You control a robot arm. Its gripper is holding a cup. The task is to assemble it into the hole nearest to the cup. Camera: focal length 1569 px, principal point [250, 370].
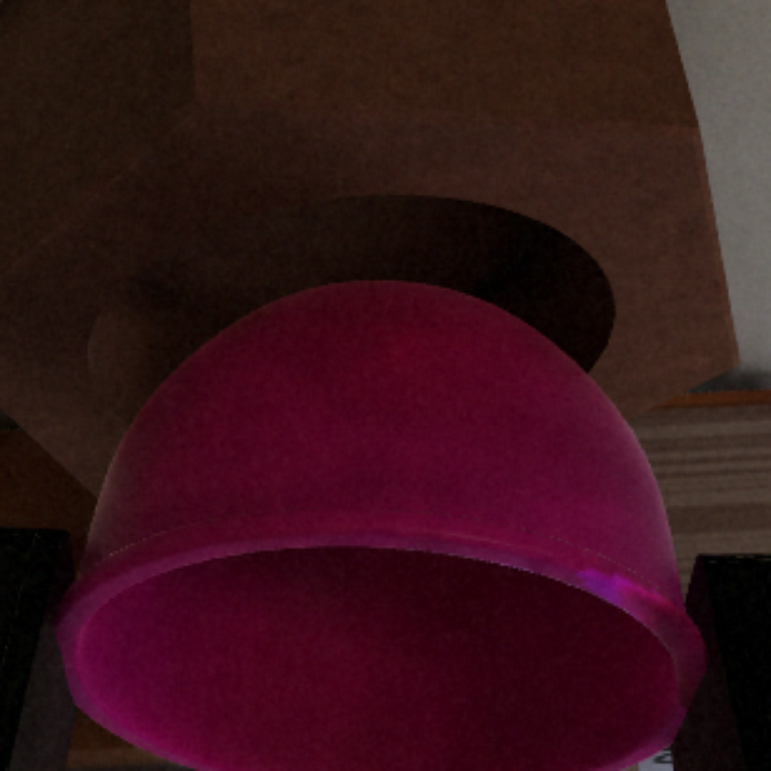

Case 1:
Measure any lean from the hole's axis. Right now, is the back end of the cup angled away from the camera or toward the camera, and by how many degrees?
Toward the camera, 5 degrees

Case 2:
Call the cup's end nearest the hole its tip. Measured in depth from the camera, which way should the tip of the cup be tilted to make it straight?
Toward the camera

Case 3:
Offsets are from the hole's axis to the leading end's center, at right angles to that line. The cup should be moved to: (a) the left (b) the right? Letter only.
a

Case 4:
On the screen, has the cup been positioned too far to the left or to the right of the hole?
It has been positioned too far to the right.

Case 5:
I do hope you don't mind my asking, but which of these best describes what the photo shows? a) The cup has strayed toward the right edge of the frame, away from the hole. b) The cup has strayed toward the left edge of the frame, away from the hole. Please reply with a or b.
a

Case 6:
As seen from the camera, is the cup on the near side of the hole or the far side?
near

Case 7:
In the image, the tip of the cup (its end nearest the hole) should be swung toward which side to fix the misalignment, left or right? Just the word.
left

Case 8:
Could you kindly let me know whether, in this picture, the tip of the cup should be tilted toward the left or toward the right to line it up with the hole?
The tip should be tilted toward the left.

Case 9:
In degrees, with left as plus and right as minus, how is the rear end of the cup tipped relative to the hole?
+8°
